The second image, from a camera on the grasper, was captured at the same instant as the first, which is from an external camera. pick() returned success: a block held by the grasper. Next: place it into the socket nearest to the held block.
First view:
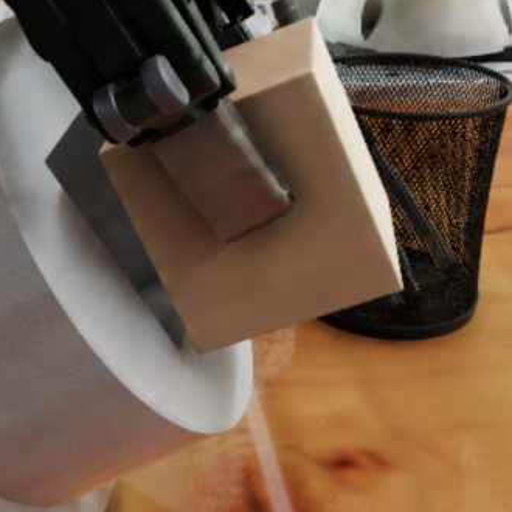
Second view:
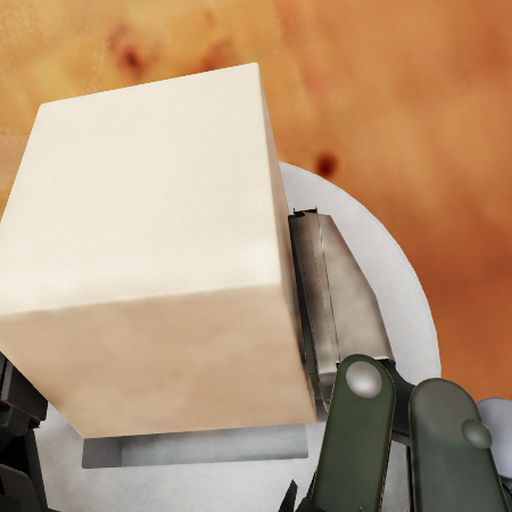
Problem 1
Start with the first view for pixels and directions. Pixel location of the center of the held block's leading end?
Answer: (164, 213)
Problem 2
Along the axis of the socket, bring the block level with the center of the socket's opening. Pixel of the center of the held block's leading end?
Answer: (136, 228)
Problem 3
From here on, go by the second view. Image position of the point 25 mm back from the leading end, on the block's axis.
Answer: (174, 262)
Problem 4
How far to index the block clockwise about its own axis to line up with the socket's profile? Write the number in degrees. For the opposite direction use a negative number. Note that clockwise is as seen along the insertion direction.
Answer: 0.4
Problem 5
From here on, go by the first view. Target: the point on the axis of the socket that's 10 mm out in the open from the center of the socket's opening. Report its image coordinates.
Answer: (162, 198)
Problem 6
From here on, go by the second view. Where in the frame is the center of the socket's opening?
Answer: (189, 338)
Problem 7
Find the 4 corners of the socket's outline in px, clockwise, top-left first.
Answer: (102, 249), (281, 227), (309, 458), (80, 469)
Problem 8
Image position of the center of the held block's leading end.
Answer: (197, 314)
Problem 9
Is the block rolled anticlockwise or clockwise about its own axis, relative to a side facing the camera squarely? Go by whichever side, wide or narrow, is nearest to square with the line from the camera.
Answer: clockwise
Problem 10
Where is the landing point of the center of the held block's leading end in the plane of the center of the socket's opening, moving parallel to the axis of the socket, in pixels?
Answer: (204, 326)
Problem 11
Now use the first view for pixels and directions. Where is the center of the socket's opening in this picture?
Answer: (134, 214)
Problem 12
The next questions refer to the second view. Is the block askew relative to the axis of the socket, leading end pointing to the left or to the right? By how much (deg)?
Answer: 0.7° right
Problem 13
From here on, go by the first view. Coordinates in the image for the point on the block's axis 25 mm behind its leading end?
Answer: (243, 184)
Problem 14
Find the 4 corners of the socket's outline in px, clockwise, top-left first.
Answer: (93, 92), (205, 255), (180, 353), (43, 161)
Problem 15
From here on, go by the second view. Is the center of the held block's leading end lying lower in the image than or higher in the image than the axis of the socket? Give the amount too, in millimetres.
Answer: 3 mm higher
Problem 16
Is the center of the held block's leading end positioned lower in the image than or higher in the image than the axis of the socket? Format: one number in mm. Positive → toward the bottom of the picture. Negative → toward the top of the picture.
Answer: -3
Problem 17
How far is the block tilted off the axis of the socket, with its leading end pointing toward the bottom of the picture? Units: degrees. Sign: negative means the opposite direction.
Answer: 8.8
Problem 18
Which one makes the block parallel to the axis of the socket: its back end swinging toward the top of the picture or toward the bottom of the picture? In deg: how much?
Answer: 8.8° down
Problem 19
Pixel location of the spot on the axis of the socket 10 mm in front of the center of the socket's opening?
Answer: (181, 325)
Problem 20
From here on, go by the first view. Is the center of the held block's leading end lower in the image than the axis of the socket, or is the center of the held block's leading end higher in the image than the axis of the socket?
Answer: lower
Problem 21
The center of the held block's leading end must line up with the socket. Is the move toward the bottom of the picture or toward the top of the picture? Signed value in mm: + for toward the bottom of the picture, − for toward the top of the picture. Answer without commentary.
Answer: -4
